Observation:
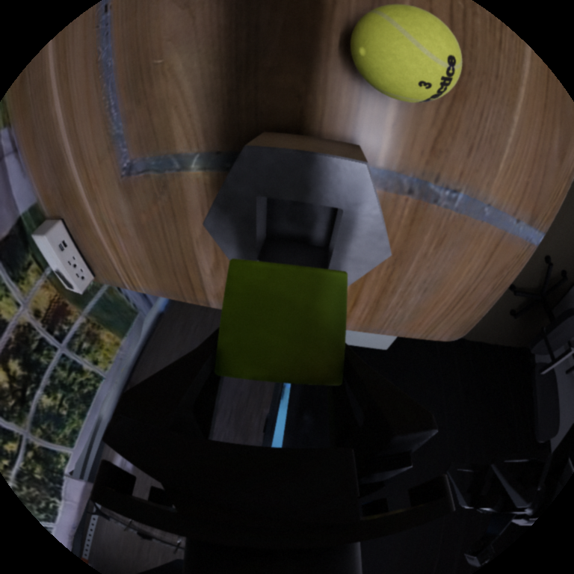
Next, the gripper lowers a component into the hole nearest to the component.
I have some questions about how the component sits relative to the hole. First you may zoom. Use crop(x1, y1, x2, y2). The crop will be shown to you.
crop(130, 110, 440, 420)
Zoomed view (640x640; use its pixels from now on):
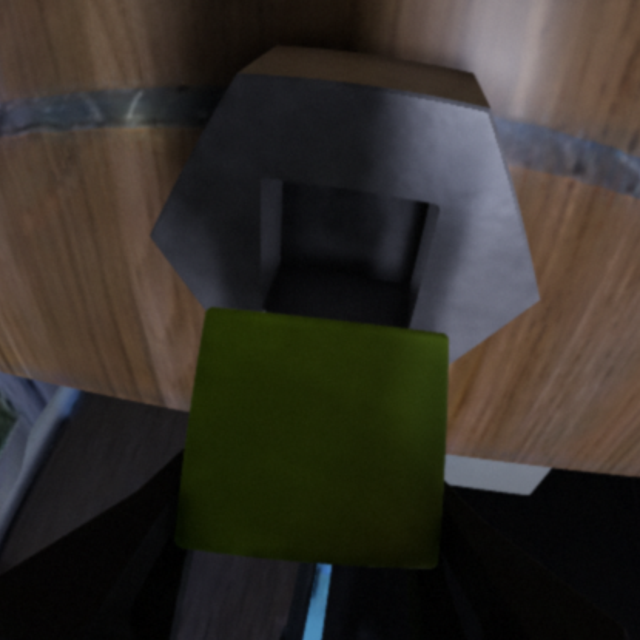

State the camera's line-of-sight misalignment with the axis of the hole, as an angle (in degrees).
36 degrees

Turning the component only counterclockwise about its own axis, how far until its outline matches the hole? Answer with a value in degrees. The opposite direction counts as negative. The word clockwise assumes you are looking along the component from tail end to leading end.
4

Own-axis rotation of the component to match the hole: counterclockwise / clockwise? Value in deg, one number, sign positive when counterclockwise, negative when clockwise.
4

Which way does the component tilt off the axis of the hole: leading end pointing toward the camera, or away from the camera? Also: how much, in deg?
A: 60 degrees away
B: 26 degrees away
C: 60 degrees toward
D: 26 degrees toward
D

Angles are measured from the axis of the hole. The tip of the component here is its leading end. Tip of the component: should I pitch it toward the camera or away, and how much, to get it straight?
Away, 26°

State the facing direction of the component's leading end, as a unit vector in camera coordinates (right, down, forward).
[0.09, -0.96, 0.26]

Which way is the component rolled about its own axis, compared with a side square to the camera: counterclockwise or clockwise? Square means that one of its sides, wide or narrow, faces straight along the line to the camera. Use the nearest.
clockwise

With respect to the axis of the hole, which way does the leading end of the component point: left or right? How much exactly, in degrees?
left, 8 degrees

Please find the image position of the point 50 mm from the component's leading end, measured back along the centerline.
(303, 533)

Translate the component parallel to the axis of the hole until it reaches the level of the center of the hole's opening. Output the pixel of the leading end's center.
(342, 260)

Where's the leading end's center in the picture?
(320, 352)

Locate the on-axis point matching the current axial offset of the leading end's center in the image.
(318, 354)

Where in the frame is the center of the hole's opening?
(341, 262)

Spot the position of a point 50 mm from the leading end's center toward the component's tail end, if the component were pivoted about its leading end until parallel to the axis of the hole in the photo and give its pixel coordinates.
(281, 515)
